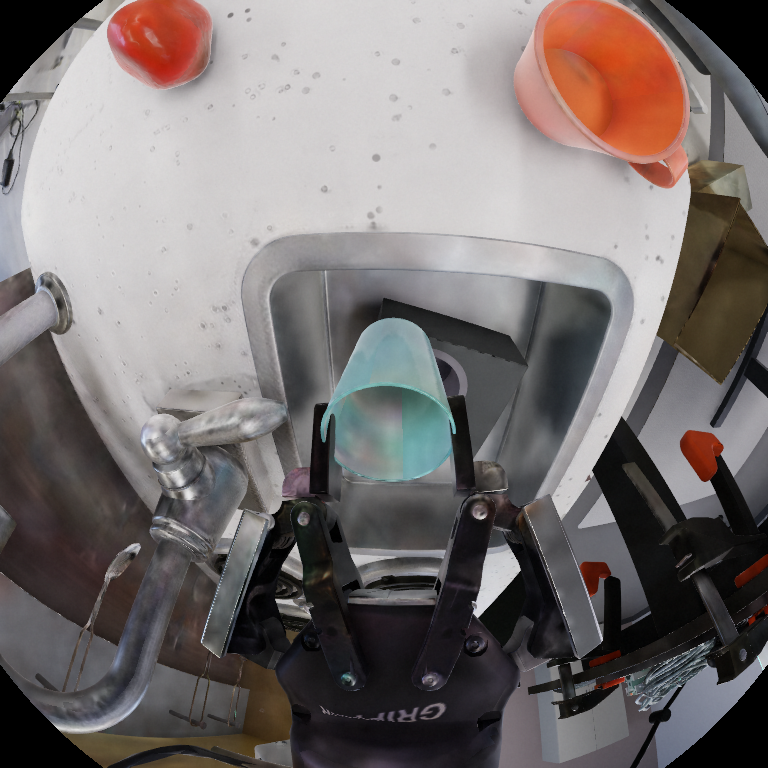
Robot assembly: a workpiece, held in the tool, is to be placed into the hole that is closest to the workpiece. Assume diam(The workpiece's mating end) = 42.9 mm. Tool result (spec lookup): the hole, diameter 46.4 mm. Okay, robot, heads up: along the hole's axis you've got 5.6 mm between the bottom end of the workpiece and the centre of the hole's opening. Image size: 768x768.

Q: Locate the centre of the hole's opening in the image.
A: (420, 389)

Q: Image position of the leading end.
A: (394, 351)

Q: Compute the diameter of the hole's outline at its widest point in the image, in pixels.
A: 79 px

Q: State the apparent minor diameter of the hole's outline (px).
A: 64 px

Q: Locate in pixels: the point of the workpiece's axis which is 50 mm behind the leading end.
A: (391, 410)

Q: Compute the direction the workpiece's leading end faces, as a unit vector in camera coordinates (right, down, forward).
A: [0.05, -0.55, 0.84]

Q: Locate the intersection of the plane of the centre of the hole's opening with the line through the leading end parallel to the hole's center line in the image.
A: (394, 346)

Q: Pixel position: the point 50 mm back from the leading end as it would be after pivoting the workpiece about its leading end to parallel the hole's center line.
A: (391, 412)

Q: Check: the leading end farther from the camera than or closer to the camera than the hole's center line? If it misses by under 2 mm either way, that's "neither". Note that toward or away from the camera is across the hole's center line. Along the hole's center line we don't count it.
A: Closer

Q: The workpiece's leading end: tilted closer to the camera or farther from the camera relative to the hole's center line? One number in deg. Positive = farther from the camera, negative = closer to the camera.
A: 1

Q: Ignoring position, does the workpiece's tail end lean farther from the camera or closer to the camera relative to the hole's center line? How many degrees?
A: Closer, 1°
